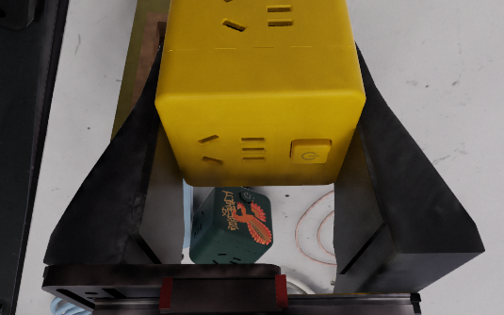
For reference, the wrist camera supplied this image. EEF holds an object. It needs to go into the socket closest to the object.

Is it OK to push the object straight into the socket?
Not yet. Swing the object's tail end 8° to the right and 6° toward the viewer, pivoting on its leading end. Shift the object 2.42 cm to the left and 3.15 cm away from the viewer. Then guide it straight in.
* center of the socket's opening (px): (213, 74)
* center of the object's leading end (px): (259, 126)
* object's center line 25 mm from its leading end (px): (259, 90)
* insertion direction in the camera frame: [-0.09, 0.44, 0.89]
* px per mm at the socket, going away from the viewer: 1.7
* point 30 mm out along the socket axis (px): (215, 33)
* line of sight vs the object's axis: 33°
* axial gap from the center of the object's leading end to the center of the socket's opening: 1.09 cm
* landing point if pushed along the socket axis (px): (256, 137)
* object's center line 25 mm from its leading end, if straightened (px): (267, 96)
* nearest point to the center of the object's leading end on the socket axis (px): (214, 60)
